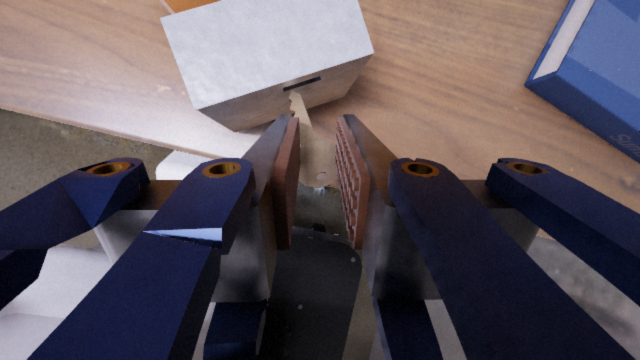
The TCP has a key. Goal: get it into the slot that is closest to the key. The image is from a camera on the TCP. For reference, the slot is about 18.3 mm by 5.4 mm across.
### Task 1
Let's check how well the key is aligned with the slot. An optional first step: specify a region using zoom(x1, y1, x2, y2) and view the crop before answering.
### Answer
zoom(220, 50, 380, 210)
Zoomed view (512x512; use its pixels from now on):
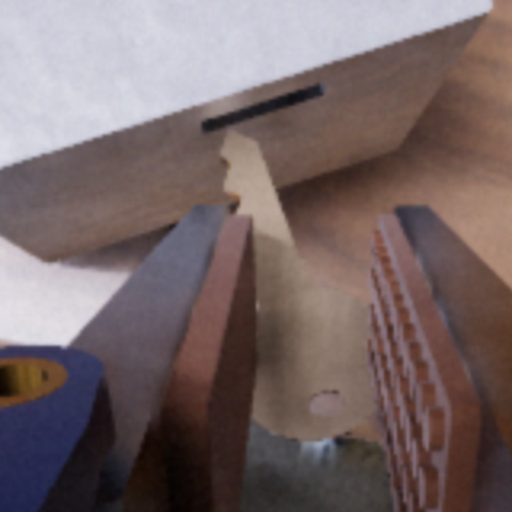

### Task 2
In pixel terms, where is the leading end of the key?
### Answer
(231, 131)

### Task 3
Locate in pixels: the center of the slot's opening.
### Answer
(264, 107)

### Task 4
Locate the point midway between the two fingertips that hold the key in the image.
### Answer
(311, 297)

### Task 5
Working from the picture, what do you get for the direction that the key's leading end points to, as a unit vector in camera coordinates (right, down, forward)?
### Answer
[-0.32, -0.94, 0.09]

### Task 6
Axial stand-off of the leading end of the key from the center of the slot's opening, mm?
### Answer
2 mm

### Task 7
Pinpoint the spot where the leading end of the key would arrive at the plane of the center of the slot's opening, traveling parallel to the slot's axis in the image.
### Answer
(227, 121)

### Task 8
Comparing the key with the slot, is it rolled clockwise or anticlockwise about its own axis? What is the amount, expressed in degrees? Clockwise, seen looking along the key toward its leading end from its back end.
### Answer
1 degree anticlockwise

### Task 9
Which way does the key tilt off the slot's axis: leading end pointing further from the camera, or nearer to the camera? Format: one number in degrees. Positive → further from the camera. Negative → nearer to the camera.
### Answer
10

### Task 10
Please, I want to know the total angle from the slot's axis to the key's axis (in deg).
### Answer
10
